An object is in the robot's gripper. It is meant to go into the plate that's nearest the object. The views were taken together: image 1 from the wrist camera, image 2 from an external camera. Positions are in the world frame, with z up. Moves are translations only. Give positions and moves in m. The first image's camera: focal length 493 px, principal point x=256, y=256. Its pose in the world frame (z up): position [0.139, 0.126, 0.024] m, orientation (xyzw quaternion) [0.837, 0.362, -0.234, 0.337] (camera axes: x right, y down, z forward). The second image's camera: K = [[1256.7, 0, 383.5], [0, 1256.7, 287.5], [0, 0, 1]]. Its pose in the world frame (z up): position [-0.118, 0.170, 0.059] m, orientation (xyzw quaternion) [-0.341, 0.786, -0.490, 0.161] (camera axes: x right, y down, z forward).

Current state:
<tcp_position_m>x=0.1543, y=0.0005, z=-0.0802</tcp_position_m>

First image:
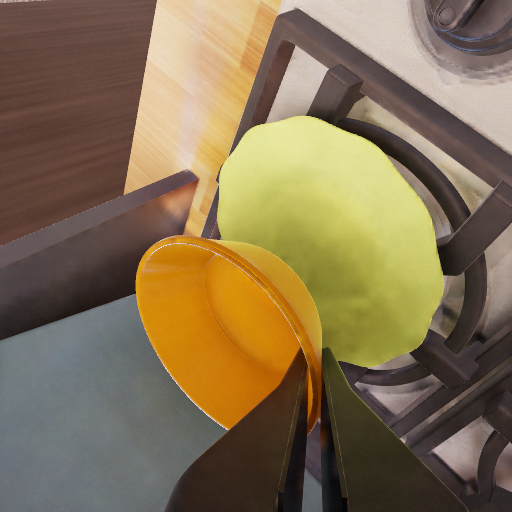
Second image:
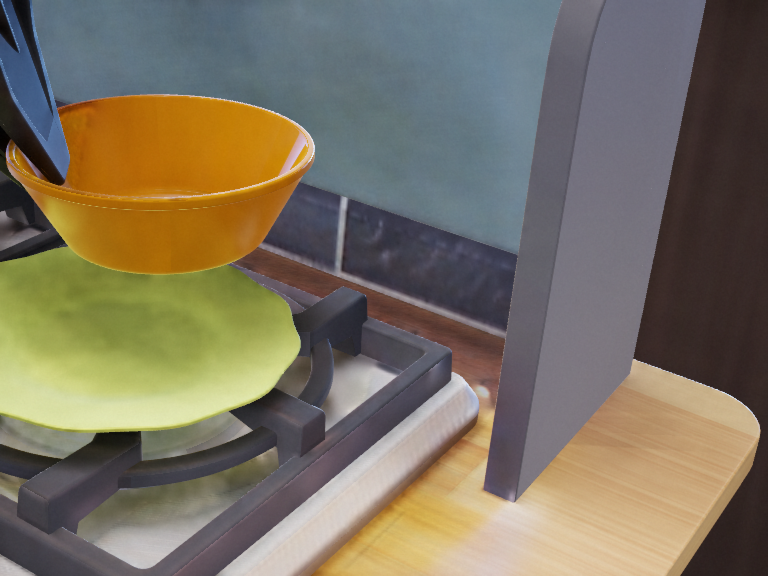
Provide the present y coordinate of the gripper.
0.0005 m
